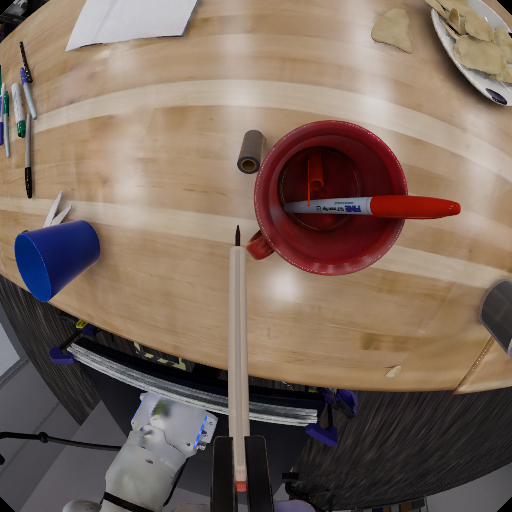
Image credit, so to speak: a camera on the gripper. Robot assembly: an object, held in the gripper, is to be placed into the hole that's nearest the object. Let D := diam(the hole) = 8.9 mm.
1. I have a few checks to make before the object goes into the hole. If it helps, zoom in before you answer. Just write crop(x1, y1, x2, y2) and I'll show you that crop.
crop(140, 120, 320, 300)
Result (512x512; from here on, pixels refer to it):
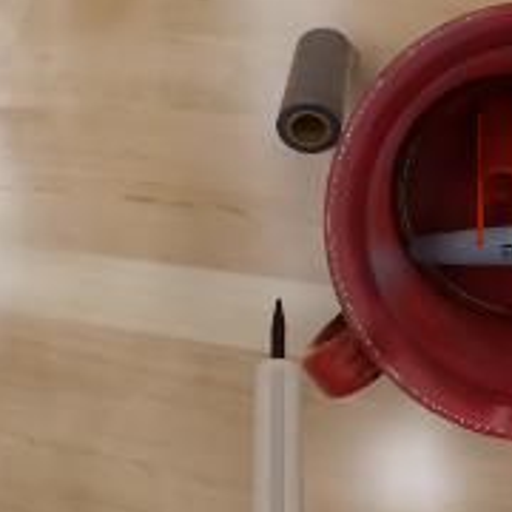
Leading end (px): (278, 299)
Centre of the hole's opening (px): (308, 129)
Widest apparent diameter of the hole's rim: 37 px
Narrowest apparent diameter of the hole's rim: 28 px
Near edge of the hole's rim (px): (311, 114)
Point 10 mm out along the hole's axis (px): (303, 154)
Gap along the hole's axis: 55.3 mm
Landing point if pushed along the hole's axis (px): (311, 122)
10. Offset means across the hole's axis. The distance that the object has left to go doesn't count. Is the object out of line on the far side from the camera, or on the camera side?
On the camera side, 2.0 mm.
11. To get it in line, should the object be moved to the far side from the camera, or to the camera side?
To the far side from the camera, 2.0 mm.
